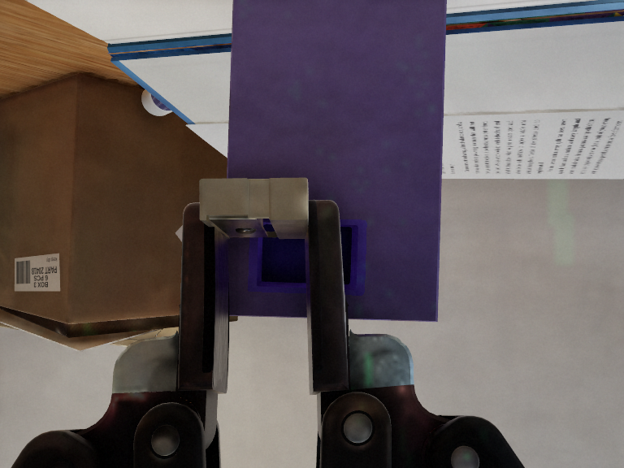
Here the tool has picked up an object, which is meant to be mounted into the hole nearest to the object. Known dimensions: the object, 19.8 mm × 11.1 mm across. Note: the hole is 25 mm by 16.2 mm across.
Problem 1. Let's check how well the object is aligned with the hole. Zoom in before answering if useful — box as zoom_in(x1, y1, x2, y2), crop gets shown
zoom_in(110, 60, 400, 350)
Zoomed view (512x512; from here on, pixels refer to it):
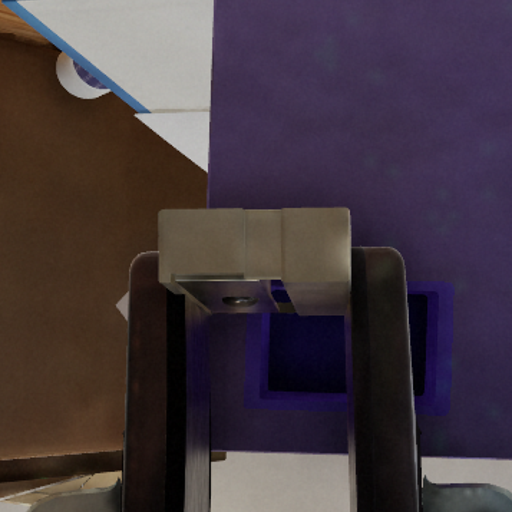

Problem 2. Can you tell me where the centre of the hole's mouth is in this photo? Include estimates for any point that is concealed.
[349, 345]

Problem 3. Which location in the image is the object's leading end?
[276, 274]

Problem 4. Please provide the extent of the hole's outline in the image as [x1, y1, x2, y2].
[259, 285, 438, 405]

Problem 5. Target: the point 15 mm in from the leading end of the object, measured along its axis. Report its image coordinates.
[266, 269]

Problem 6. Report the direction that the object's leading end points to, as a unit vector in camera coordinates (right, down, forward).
[0.00, 0.01, 1.00]

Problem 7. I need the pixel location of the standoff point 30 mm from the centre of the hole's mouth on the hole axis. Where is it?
[352, 352]

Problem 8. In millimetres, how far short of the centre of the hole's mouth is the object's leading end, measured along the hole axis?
Hard to tell from nearly end-on: roughly 0 to 13 mm. A side view would help.

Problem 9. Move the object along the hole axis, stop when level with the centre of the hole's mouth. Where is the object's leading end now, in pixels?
[280, 277]

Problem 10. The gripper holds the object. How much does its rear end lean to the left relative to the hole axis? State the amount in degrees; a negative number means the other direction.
1.2

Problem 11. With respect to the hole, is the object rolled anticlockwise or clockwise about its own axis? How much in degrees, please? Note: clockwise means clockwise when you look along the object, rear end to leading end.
Anticlockwise, 2.4 degrees

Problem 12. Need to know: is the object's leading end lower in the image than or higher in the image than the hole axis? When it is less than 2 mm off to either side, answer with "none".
Higher

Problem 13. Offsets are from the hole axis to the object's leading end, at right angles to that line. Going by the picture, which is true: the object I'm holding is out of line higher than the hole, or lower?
higher
